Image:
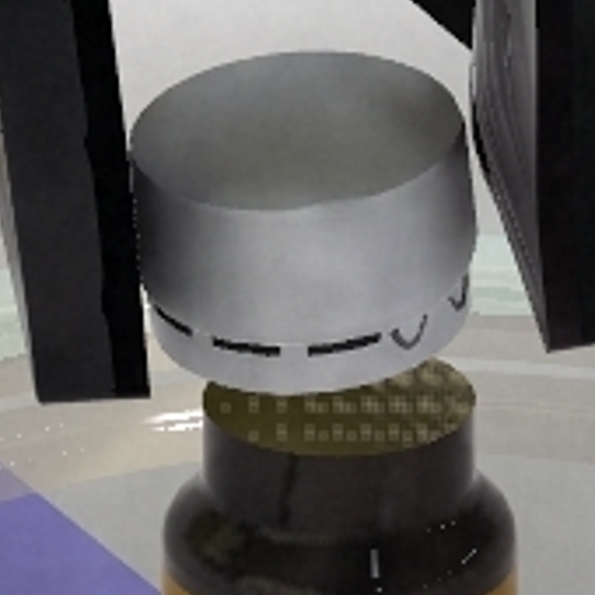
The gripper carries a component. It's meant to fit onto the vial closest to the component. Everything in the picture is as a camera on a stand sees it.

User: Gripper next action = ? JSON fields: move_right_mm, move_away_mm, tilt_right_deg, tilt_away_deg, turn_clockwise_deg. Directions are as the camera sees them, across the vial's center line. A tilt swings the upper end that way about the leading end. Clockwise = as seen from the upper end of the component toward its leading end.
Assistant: {"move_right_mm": 1.8, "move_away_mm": 5.6, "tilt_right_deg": 4, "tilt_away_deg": 8, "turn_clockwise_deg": 0}
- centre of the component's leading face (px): (310, 309)
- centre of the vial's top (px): (338, 397)
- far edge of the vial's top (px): (338, 340)
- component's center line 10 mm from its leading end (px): (299, 174)
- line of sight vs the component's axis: 59°
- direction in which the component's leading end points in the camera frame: [0.08, 0.87, 0.50]
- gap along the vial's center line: 9 mm
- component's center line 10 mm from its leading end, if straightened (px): (310, 164)
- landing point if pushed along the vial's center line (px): (311, 433)
